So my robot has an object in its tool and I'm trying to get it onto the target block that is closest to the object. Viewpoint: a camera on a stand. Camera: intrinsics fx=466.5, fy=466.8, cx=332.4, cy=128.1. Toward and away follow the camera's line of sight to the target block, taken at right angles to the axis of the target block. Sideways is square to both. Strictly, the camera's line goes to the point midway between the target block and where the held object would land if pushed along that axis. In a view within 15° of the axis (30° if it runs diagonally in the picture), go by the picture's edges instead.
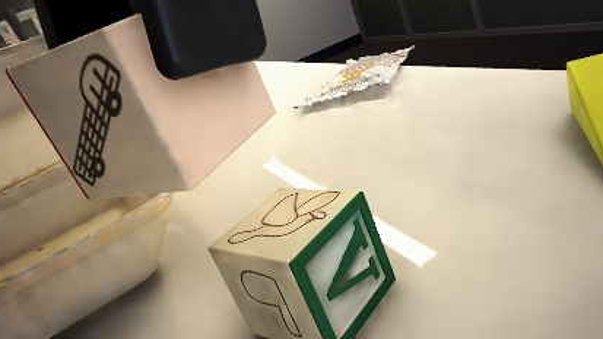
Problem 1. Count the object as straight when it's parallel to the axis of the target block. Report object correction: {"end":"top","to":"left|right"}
{"end":"top","to":"right"}

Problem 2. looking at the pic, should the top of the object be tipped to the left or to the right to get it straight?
right

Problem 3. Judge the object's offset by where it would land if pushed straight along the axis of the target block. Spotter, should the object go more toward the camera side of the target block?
No

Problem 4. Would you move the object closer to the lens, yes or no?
No

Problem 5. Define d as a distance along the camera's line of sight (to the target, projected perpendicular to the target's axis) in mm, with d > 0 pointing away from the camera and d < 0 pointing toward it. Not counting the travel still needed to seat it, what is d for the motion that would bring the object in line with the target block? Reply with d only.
12.0

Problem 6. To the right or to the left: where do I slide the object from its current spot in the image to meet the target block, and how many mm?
To the right, 14.2 mm

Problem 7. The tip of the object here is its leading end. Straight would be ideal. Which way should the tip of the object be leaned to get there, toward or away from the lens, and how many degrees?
Toward the lens, 2°
